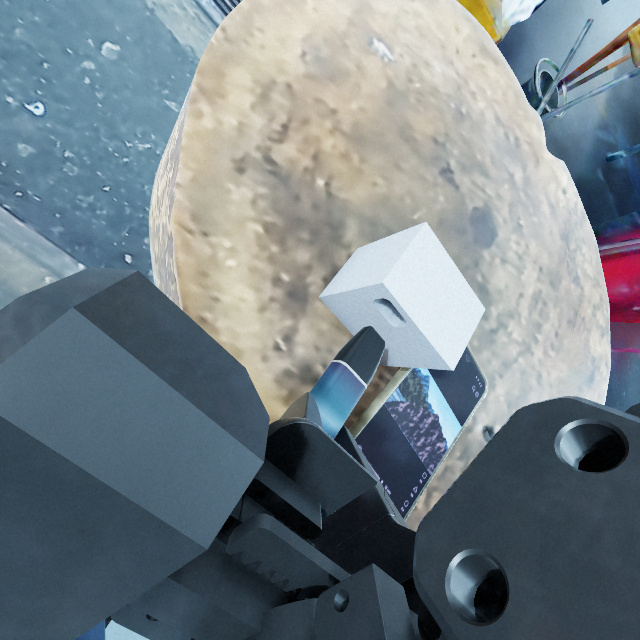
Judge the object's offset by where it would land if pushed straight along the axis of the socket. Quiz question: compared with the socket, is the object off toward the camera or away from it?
Away from it
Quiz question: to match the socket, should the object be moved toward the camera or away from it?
Toward it
